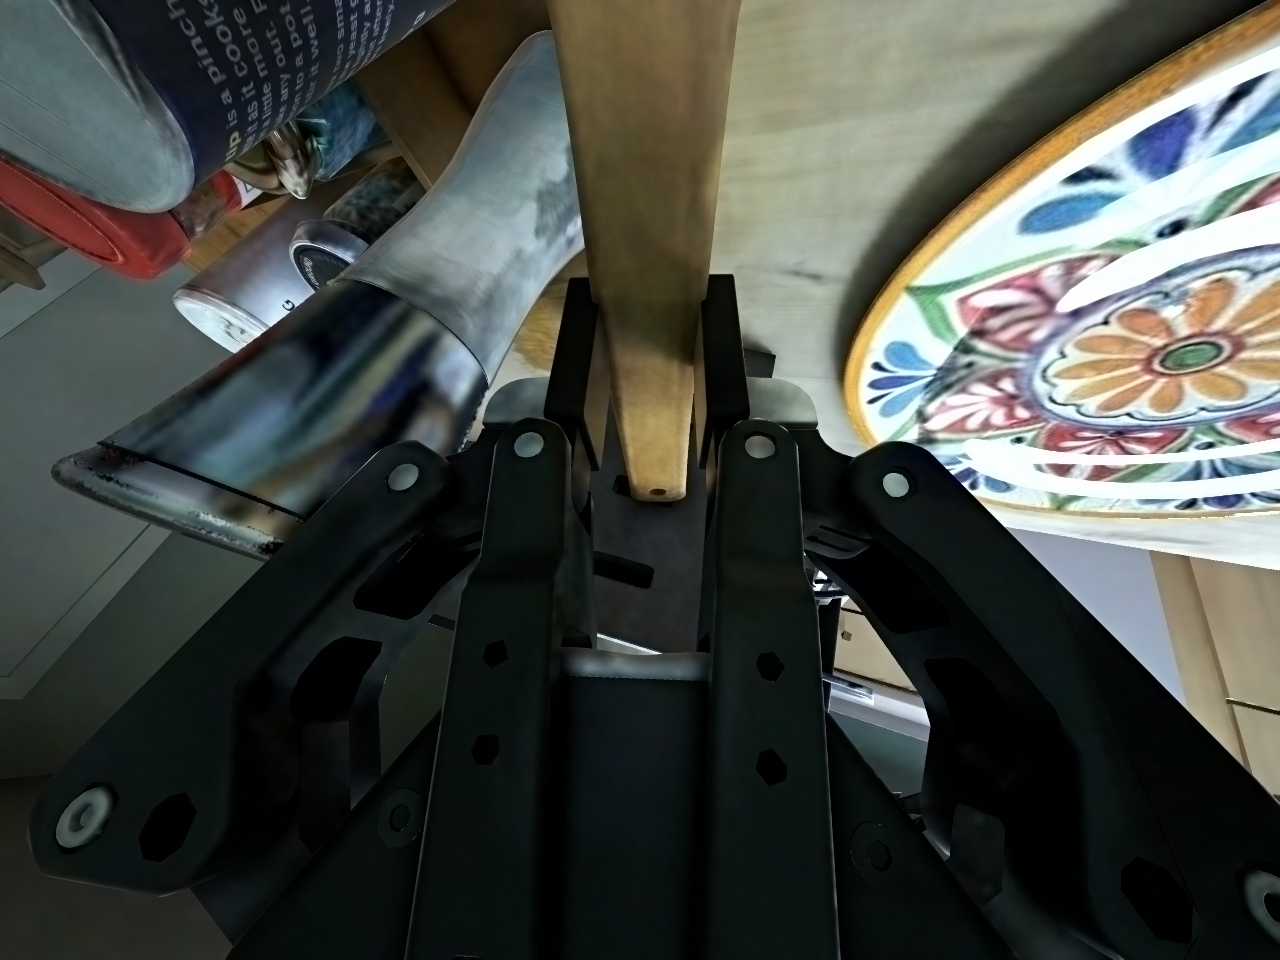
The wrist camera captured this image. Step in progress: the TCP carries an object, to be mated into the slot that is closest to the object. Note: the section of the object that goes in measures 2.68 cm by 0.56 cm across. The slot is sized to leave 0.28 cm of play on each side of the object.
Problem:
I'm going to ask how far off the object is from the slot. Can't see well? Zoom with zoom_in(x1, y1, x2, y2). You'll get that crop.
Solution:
zoom_in(520, 340, 730, 550)
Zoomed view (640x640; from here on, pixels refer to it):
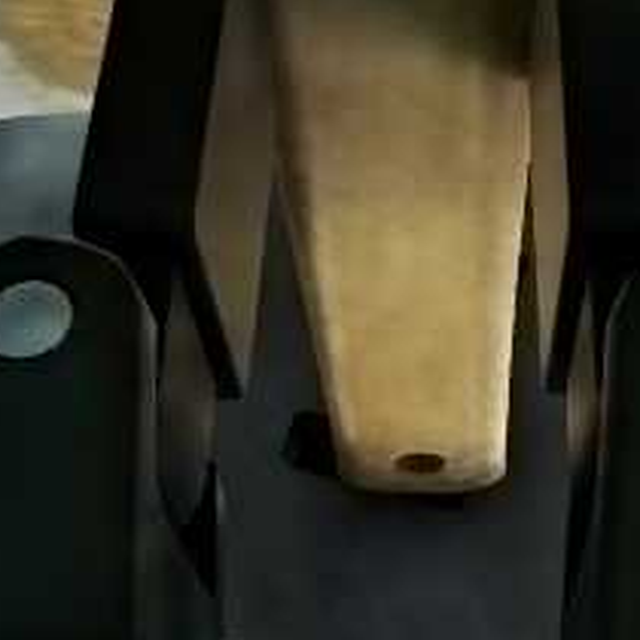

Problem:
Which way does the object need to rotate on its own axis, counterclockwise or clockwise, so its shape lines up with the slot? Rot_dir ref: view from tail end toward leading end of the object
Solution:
Clockwise

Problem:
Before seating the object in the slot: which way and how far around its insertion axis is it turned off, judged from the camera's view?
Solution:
counterclockwise 15°

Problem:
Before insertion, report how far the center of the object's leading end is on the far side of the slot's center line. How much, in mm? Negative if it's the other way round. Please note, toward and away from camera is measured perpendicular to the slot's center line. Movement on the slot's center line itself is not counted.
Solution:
-4

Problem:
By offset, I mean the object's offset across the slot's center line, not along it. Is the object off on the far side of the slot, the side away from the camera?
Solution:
No

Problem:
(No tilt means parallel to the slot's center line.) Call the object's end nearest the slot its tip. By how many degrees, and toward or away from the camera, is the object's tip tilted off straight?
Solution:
4 degrees, away from the camera.

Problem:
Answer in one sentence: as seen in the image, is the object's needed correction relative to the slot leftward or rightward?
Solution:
Its needed correction is leftward.

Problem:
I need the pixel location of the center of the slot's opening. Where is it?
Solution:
(376, 458)

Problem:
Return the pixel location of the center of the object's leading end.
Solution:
(422, 477)

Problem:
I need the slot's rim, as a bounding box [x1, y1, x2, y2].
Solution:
[276, 406, 476, 513]

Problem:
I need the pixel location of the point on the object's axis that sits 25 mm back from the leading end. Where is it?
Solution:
(420, 422)

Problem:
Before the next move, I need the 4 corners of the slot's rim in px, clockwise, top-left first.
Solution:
(296, 406), (476, 454), (460, 513), (276, 463)

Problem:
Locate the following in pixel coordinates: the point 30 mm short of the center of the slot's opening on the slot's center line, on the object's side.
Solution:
(381, 378)

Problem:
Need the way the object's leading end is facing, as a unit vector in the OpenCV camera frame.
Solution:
[0.05, 0.37, 0.93]

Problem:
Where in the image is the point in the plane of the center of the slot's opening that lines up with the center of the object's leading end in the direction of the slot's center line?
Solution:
(421, 482)
